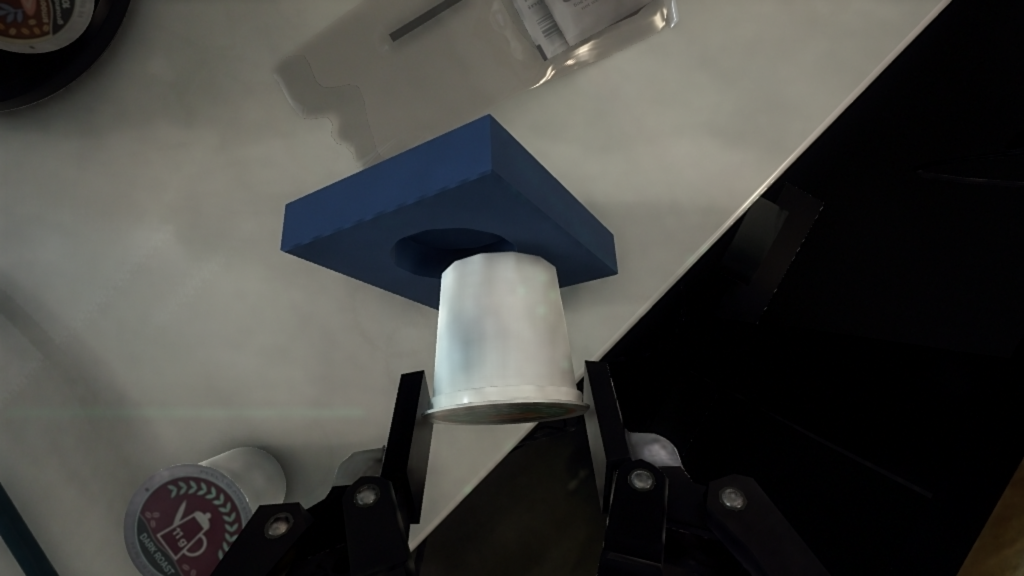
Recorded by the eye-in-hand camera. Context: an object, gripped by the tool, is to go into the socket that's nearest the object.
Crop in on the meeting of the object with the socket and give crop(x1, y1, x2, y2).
crop(360, 130, 690, 460)
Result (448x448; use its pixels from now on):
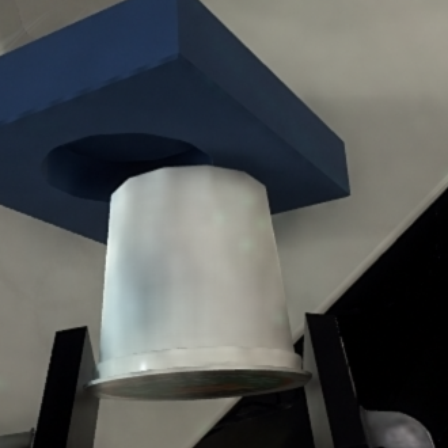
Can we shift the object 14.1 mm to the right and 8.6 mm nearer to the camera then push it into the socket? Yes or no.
No. That move goes the wrong way. Shift the object 14.1 mm to the left and 8.6 mm nearer to the camera. Then guide it straight in.
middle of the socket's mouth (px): [128, 172]
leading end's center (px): [189, 195]
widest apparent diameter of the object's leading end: 153 px
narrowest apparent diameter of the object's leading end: 57 px
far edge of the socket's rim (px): [132, 203]
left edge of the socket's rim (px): [40, 173]
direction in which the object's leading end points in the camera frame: [-0.05, -0.94, 0.35]
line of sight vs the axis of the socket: 66.3 degrees
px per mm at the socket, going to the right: 4.4
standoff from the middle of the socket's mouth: 2.6 mm
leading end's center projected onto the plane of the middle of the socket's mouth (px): [188, 185]
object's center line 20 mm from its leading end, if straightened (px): [192, 275]
